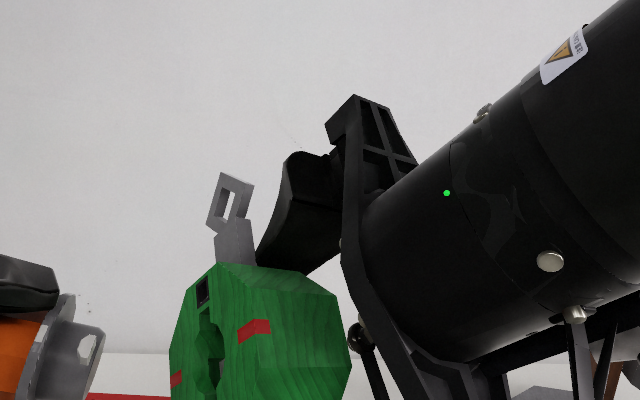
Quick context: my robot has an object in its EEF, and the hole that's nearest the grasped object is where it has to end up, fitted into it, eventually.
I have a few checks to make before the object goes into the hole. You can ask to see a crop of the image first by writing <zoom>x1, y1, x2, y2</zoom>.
<zoom>0, 80, 320, 400</zoom>
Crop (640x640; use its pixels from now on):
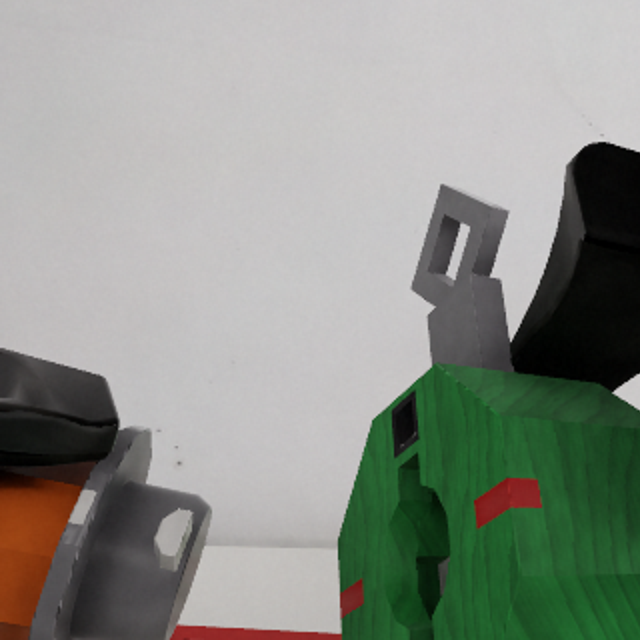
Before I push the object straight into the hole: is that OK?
No. Tilt the object's back end 12° toward the bottom of the picture and 22° nearer to the camera, pivoting on its leading end. Move the object 0.23 cm toward the top of the picture. Then push it straight in.
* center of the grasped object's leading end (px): [189, 574]
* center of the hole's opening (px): [415, 556]
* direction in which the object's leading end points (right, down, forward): [0.93, 0.28, 0.23]
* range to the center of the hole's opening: 19.8 cm
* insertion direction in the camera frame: [0.77, 0.18, 0.61]
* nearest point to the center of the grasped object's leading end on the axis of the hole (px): [191, 559]
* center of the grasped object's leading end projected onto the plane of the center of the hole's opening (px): [416, 569]
